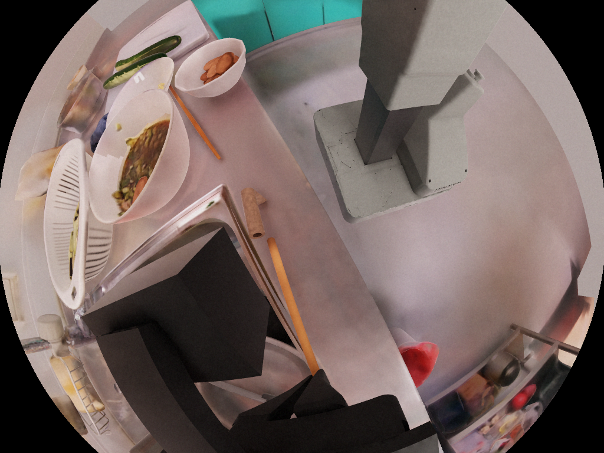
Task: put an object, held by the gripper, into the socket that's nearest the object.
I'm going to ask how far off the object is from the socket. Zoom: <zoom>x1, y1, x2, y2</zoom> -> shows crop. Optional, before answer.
<zoom>200, 190, 300, 290</zoom>
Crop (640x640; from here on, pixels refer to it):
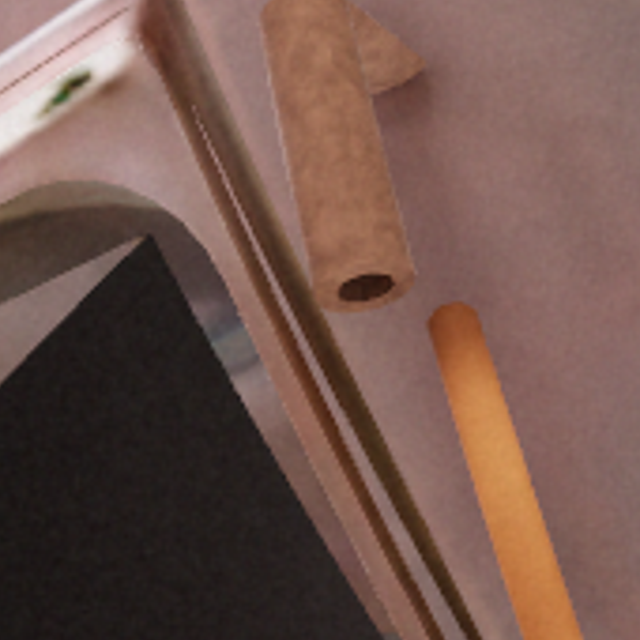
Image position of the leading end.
(449, 311)
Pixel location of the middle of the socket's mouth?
(365, 288)
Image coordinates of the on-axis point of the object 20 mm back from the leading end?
(491, 449)
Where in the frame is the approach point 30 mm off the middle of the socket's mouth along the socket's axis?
(419, 498)
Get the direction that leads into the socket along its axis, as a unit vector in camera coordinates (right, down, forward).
[-0.31, -0.85, 0.44]
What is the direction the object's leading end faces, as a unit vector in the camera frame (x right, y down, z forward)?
[-0.32, -0.85, 0.42]
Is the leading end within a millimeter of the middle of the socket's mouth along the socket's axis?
no
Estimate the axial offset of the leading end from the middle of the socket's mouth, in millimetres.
5
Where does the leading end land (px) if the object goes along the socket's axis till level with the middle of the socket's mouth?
(439, 275)
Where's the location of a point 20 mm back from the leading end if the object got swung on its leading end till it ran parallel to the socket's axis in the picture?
(488, 449)
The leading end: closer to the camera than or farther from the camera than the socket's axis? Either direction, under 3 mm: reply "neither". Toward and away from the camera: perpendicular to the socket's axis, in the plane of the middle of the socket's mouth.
neither
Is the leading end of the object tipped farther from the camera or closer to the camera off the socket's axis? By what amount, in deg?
1.0° closer
